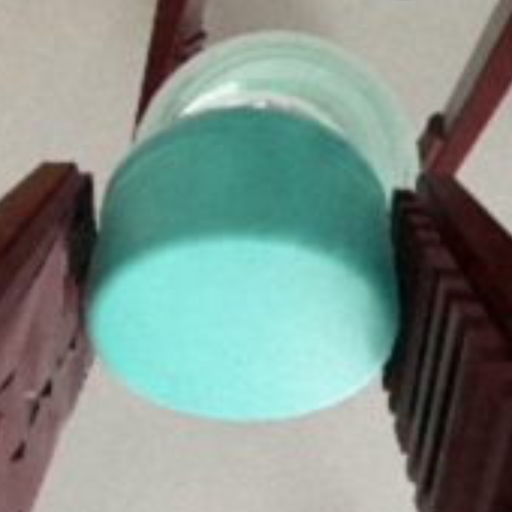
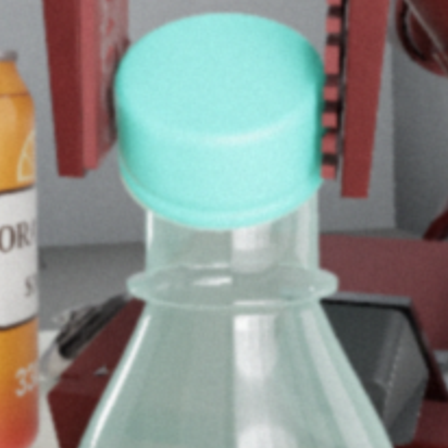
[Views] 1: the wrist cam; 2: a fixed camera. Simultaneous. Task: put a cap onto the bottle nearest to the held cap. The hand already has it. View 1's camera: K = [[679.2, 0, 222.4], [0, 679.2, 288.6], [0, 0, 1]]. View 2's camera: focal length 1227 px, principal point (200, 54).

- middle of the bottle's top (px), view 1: (259, 197)
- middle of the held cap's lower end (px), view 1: (243, 227)
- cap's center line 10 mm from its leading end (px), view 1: (241, 291)
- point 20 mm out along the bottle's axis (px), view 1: (250, 208)
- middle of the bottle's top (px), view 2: (232, 276)
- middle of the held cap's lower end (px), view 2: (223, 155)
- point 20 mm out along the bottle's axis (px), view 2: (230, 151)
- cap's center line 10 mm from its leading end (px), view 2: (221, 106)
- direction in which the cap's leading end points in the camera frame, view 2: [0.05, 0.80, 0.60]
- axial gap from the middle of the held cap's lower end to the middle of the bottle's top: 20 mm
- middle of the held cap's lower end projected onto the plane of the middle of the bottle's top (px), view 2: (225, 279)
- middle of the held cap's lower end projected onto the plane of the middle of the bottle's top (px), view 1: (254, 213)
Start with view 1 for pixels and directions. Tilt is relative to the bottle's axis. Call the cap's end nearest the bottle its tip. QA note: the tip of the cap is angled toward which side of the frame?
Left
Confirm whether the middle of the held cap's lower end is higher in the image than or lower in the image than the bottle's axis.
lower
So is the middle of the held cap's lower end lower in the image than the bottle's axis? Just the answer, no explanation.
yes
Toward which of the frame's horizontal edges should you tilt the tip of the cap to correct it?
Toward the bottom edge
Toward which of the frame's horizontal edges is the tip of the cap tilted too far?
Toward the top edge
